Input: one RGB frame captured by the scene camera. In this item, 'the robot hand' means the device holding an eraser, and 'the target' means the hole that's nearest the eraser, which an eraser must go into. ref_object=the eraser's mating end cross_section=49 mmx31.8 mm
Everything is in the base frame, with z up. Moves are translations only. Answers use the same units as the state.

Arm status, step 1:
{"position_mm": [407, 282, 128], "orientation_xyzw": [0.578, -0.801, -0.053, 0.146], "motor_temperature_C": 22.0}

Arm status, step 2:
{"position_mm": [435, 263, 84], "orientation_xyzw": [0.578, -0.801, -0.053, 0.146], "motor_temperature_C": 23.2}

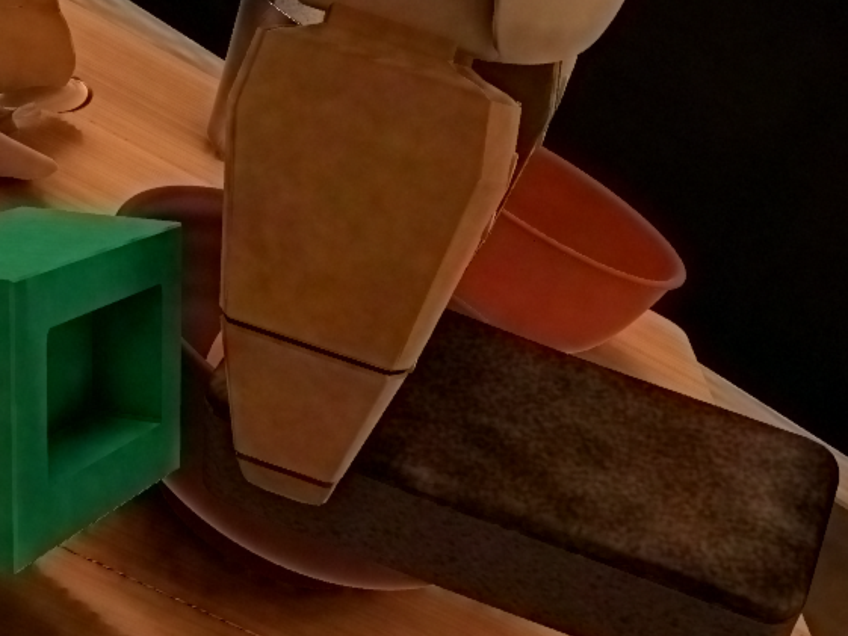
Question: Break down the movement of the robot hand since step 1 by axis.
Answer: [28, -19, -44]
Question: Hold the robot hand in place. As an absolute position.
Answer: [435, 263, 84]
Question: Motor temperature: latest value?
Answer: 23.2 C
